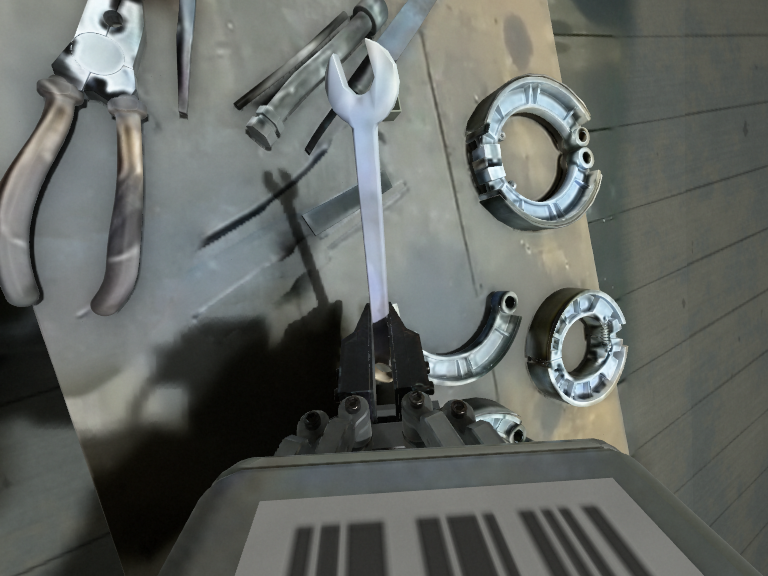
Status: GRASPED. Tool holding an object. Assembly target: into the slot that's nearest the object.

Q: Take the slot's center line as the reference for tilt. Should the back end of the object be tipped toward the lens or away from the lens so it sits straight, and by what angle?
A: Away from the lens, 9°
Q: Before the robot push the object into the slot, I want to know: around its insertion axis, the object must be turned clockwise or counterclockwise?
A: Counterclockwise
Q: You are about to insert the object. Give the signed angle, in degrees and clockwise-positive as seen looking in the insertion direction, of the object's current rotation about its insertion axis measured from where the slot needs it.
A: +18°
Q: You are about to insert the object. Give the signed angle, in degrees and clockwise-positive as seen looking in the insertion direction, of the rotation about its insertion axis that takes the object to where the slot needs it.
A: -18°
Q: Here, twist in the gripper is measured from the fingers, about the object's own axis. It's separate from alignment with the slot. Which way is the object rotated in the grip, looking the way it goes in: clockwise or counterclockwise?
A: clockwise
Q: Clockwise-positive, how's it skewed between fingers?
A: +17°
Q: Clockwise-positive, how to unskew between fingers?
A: -17°
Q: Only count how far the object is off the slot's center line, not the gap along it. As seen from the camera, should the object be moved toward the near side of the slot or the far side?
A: near
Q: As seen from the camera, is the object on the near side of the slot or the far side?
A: far
